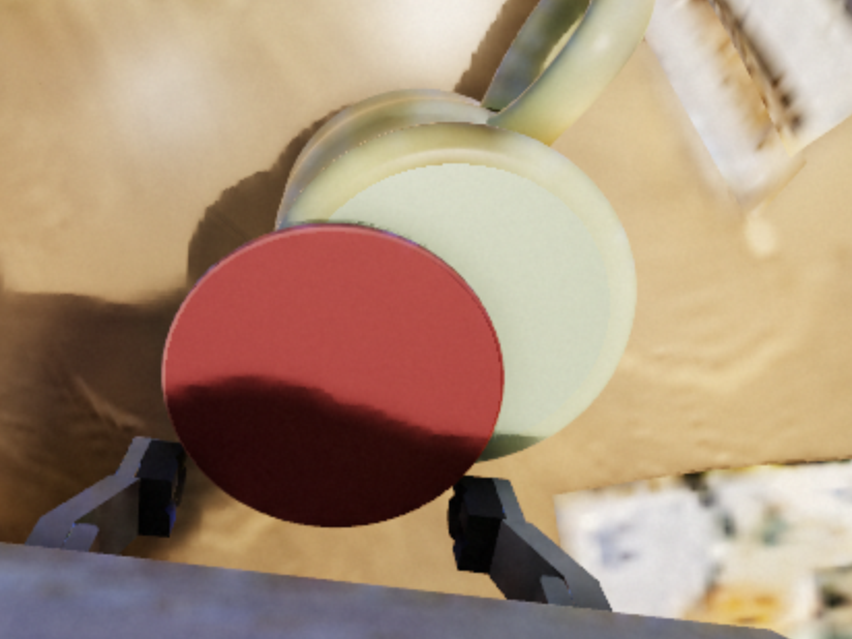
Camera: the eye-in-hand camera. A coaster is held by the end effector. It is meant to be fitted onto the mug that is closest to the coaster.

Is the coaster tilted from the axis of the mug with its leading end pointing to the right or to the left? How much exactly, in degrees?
left, 1°

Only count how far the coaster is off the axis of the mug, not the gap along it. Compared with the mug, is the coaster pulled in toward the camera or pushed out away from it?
Pushed out

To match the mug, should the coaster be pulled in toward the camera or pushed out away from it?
Pulled in
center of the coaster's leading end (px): [331, 381]
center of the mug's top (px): [448, 316]
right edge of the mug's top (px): [634, 298]
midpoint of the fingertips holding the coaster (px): [319, 474]
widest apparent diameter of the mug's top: 363 px
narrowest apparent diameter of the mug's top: 322 px
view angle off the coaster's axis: 33°
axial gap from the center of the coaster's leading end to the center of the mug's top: 3 mm
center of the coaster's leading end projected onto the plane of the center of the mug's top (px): [332, 374]
